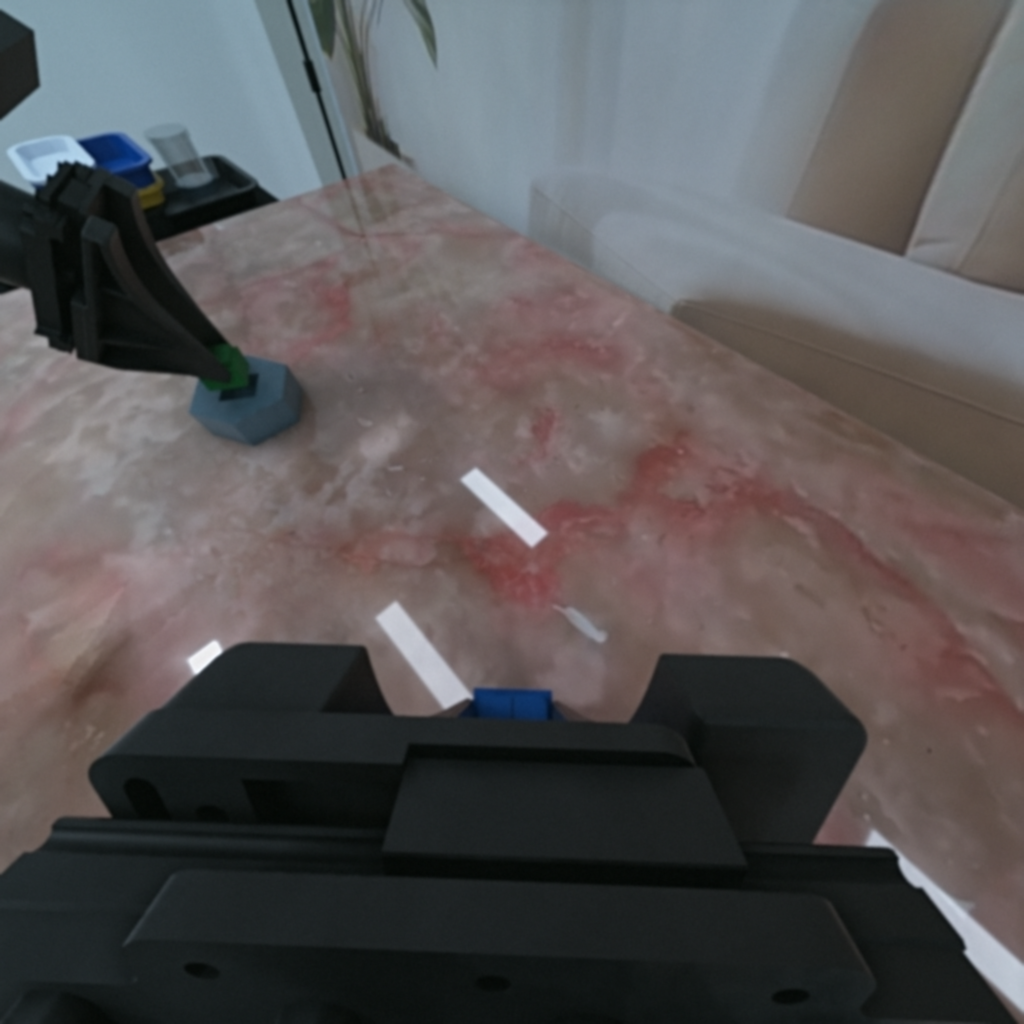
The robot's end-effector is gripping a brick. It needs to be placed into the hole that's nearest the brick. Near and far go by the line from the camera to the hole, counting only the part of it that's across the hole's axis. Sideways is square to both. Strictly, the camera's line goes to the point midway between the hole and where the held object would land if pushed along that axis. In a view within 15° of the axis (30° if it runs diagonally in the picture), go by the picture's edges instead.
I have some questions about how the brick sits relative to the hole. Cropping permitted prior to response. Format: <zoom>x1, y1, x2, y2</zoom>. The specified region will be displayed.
<zoom>200, 340, 300, 440</zoom>
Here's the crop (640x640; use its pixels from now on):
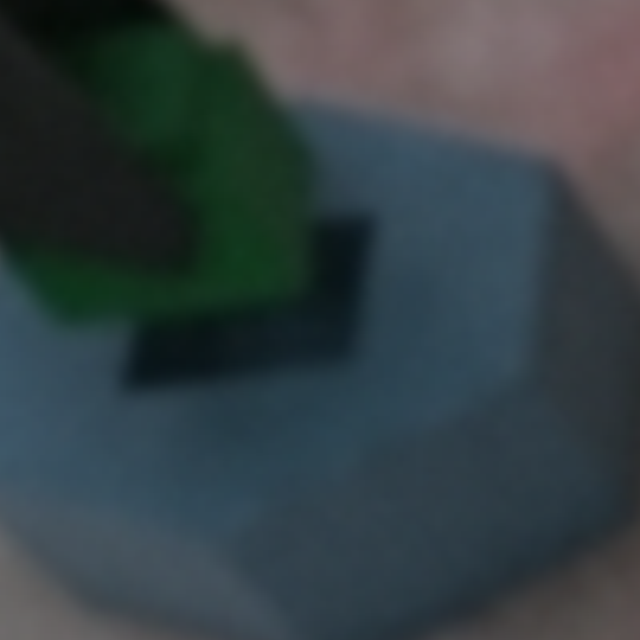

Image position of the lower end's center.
(192,238)

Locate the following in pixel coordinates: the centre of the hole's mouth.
(251,300)

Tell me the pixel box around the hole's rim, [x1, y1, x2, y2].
[116, 209, 379, 396]

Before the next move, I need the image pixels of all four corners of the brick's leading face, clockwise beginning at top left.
(82,182), (317,151), (305,295), (60,330)

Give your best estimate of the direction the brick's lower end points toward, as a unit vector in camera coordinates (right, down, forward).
[-0.05, 0.49, 0.87]

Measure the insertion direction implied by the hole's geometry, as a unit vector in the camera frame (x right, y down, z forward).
[0.00, 0.47, 0.88]

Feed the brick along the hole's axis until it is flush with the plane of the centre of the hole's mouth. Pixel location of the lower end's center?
(237,290)

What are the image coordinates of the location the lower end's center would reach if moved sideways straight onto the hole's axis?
(206,248)

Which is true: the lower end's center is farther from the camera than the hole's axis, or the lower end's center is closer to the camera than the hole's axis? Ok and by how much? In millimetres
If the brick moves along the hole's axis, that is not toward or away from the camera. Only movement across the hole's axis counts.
3 mm farther

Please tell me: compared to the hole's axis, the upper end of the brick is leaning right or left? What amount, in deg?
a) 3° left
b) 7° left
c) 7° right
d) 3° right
d

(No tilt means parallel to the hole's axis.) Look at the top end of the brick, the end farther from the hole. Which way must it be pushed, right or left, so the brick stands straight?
Left
